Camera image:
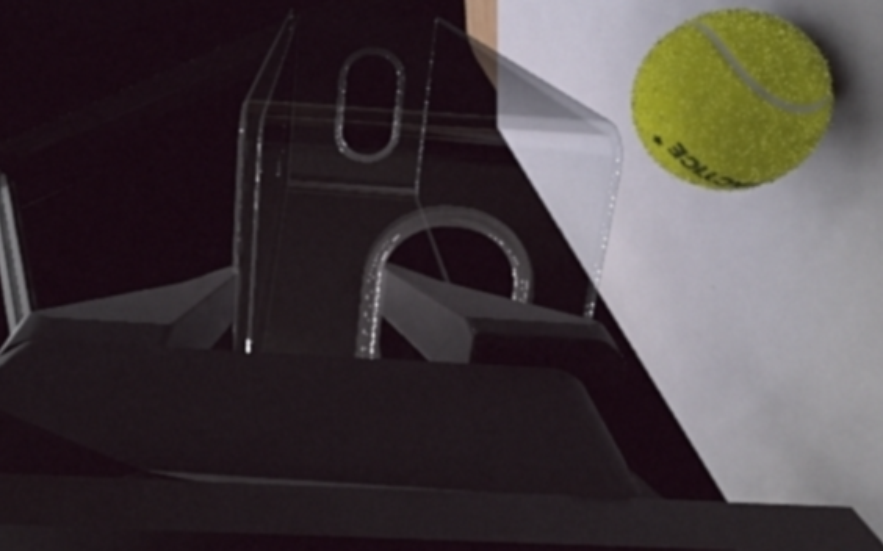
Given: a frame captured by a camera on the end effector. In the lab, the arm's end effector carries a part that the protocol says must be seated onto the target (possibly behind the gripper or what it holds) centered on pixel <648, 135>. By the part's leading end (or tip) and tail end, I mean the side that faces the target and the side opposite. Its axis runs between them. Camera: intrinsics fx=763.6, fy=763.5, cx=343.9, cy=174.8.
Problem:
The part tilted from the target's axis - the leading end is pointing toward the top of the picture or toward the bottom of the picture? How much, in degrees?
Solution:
down, 28 degrees
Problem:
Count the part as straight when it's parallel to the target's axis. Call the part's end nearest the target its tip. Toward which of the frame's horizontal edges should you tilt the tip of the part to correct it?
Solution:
Toward the top edge
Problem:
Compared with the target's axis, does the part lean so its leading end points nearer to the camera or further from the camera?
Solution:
further
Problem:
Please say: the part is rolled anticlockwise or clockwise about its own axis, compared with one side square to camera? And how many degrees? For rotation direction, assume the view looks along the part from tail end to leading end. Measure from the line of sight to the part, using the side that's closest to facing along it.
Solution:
clockwise, 16 degrees
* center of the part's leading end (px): x=471, y=180
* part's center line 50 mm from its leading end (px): x=334, y=170
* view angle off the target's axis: 67 degrees
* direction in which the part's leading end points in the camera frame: [1.00, 0.07, 0.05]
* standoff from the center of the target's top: 67 mm
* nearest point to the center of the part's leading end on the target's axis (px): x=483, y=208
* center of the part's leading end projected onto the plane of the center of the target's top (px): x=636, y=106
